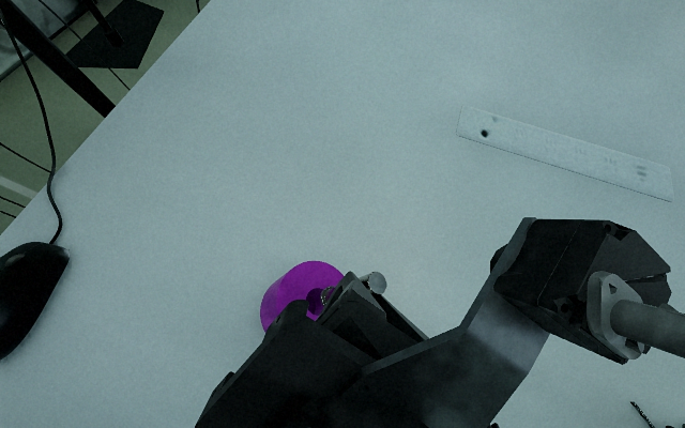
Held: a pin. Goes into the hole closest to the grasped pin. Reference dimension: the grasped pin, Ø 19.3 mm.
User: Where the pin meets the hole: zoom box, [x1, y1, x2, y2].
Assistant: [280, 260, 390, 370]
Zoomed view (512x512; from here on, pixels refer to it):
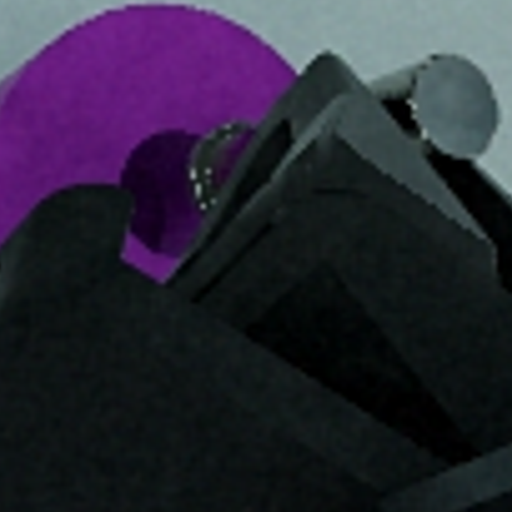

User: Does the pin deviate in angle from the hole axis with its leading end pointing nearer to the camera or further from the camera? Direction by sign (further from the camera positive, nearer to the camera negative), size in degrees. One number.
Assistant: 0.4

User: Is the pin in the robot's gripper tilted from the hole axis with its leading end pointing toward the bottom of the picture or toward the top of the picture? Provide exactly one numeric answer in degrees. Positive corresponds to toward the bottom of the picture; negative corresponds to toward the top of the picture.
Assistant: -0.7

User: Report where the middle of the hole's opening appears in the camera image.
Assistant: [177, 192]

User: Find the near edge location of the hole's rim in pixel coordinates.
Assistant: [121, 213]

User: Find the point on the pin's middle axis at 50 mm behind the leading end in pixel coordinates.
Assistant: [396, 126]

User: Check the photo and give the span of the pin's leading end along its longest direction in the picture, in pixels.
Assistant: 118 px

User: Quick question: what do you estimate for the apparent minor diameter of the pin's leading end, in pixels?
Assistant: 101 px

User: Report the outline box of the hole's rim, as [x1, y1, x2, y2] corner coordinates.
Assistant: [118, 130, 233, 258]

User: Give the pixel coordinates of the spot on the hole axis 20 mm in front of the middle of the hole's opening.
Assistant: [225, 174]

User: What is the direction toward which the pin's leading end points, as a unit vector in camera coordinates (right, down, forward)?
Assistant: [-0.47, 0.40, 0.79]

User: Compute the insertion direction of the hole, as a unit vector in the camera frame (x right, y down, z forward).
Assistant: [-0.47, 0.41, 0.78]

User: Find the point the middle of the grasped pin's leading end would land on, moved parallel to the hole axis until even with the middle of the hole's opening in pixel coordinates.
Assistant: [188, 198]

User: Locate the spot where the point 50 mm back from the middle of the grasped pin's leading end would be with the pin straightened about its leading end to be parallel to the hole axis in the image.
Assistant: [396, 121]
